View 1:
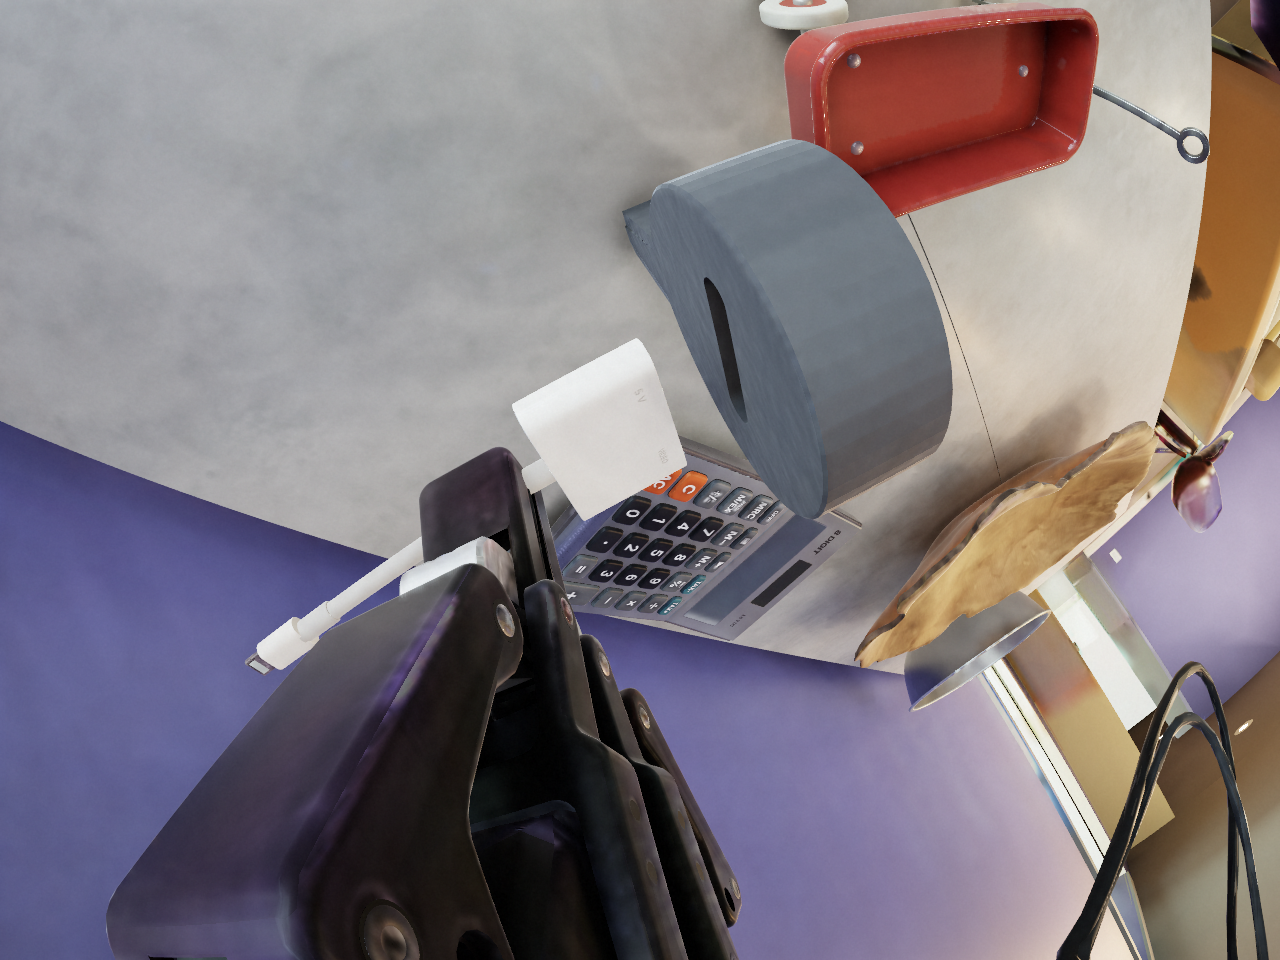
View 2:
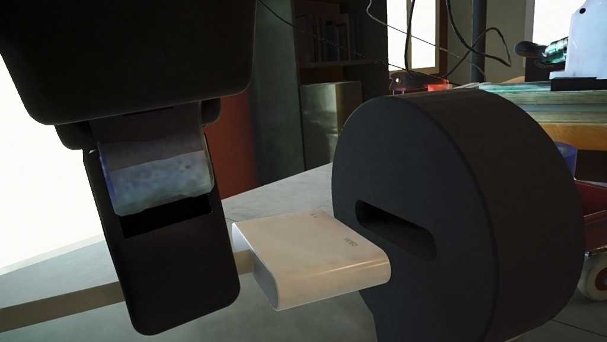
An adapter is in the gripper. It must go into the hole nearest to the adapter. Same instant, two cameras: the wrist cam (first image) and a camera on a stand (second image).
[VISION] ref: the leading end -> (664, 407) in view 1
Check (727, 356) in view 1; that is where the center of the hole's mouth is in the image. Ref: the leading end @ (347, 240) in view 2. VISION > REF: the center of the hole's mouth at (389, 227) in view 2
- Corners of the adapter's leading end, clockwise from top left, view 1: (633, 331), (651, 356), (689, 470), (673, 446)
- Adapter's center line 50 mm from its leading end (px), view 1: (449, 524)
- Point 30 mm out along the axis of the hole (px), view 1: (592, 419)
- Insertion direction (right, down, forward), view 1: [0.90, -0.43, 0.02]
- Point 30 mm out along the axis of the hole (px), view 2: (291, 252)
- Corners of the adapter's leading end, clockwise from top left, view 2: (316, 205), (391, 254), (390, 288), (317, 230)
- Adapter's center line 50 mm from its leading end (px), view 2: (141, 282)
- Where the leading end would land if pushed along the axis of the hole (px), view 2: (398, 227)
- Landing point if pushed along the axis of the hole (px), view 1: (733, 374)

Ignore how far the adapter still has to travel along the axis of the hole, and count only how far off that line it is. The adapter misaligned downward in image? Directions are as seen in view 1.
Yes

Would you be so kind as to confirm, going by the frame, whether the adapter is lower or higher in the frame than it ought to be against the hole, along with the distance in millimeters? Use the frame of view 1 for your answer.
Lower, 3.9 mm

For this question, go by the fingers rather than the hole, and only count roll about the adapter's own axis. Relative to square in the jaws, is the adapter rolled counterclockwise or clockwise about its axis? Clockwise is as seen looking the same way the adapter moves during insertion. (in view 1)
Clockwise

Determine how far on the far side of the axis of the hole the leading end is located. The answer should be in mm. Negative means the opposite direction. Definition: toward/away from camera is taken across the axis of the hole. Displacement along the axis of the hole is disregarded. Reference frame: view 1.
2.2

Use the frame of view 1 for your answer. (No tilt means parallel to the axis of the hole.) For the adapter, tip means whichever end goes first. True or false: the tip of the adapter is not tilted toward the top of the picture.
False

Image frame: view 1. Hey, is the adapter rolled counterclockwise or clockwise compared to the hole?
Clockwise

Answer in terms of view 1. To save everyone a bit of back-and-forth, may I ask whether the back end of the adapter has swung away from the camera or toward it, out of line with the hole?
Toward

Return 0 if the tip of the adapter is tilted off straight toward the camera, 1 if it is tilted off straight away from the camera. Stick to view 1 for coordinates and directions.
1

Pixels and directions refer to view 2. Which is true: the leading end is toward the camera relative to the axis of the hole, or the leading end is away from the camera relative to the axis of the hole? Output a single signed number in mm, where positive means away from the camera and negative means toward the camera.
-4.4

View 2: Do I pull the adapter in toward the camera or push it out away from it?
Push it out away from the camera, 4.4 mm.
